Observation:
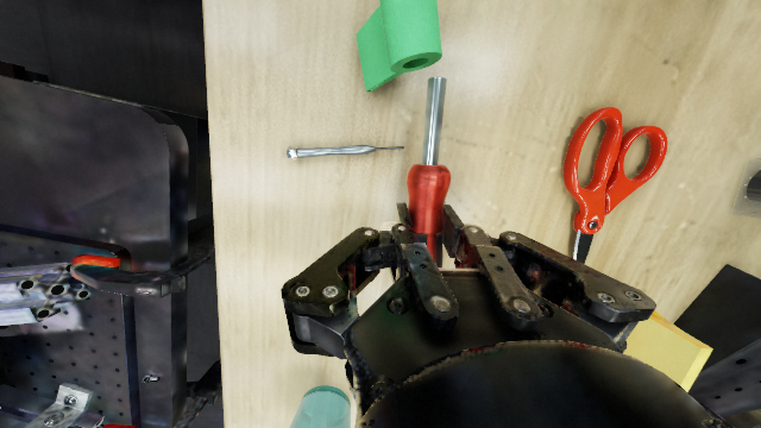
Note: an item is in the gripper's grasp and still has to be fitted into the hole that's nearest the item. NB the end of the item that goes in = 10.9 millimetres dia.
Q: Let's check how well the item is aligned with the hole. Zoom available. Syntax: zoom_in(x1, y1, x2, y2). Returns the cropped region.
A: zoom_in(380, 30, 500, 150)
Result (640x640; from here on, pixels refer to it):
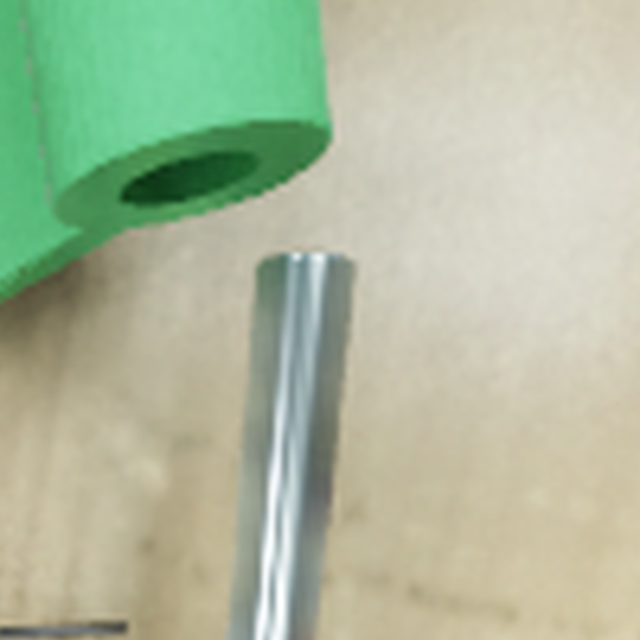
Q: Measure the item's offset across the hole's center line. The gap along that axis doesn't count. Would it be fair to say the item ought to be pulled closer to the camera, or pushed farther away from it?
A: pulled
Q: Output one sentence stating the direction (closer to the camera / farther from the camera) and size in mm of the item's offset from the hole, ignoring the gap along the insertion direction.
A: The item is 8.1 mm farther from the camera.
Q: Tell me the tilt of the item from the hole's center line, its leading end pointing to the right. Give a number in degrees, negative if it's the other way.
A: 12
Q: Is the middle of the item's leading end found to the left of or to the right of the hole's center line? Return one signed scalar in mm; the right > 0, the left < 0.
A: 11.0
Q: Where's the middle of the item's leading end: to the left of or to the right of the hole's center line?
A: Right
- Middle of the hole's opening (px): (188, 180)
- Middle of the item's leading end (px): (306, 262)
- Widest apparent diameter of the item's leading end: 102 px
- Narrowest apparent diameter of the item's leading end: 23 px
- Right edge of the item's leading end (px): (357, 261)
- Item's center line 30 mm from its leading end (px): (280, 552)
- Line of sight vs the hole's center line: 75°
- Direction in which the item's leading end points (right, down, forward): [0.02, -0.95, -0.32]
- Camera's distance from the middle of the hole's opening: 15.4 cm
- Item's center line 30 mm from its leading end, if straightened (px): (335, 548)
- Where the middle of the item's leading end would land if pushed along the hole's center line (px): (297, 173)
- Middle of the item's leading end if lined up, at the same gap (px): (199, 271)
